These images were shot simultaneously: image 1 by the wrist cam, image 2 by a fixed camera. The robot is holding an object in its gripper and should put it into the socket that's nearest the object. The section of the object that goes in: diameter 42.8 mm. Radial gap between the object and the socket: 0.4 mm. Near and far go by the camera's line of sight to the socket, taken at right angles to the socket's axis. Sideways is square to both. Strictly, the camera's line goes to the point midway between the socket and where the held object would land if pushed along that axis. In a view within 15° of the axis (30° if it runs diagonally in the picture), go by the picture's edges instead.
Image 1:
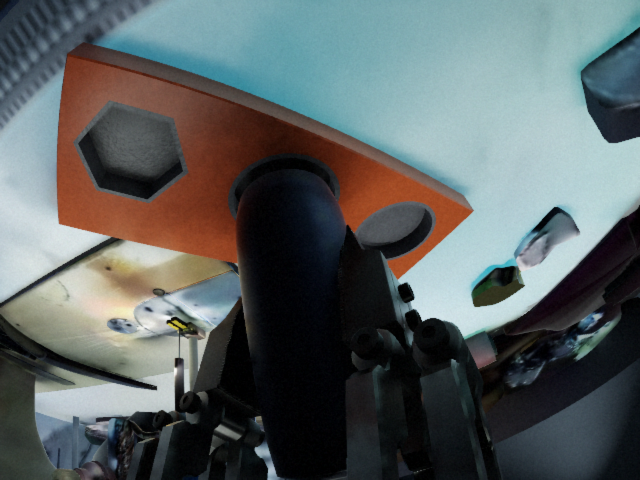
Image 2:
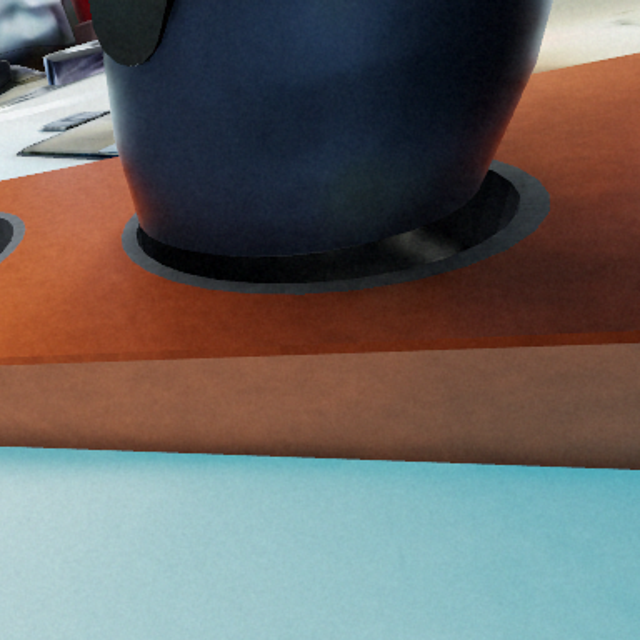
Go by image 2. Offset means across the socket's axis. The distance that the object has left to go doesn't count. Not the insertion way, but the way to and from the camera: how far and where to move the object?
1.7 mm closer to the camera
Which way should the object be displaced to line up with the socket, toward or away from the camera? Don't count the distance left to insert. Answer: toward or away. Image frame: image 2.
toward
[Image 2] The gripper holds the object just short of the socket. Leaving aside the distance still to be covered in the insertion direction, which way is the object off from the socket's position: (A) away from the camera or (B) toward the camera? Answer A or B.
A
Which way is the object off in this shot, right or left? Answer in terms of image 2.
It's off to the left.
